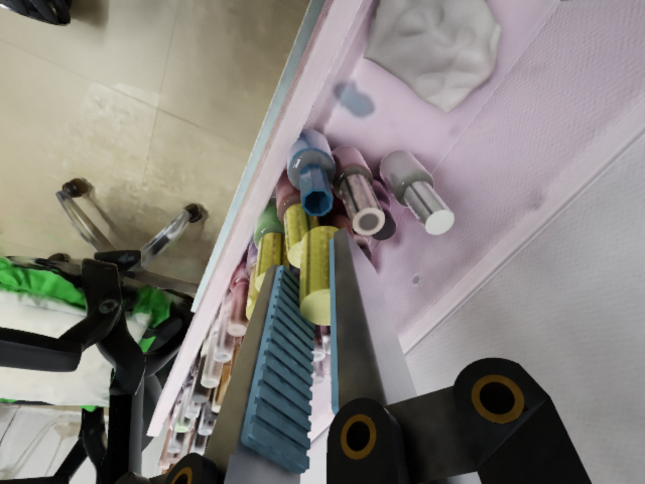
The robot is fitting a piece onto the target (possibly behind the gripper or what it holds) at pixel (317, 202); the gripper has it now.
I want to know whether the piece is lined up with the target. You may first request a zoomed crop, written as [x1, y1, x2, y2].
[240, 110, 440, 310]
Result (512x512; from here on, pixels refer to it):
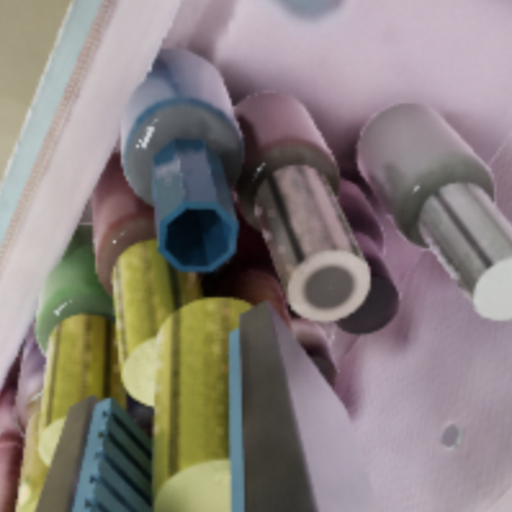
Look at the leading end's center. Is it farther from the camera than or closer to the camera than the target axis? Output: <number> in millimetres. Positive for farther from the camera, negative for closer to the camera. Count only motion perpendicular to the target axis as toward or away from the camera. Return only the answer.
7
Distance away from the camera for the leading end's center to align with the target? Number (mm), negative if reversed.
-7
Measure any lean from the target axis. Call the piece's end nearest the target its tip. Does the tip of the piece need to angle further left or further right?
Further left
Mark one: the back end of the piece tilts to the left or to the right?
left
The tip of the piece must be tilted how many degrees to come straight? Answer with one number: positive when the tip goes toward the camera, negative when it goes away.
-3°
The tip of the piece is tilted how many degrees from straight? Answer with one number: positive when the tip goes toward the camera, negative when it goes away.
+3°
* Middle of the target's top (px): (197, 237)
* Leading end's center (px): (217, 345)
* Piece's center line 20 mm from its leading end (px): (222, 430)
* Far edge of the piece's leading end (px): (225, 389)
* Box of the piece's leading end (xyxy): [156, 295, 278, 389]
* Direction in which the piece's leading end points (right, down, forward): [-0.03, -0.63, 0.77]
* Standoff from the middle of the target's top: 26 mm
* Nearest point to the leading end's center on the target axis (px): (211, 313)
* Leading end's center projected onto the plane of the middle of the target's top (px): (203, 267)
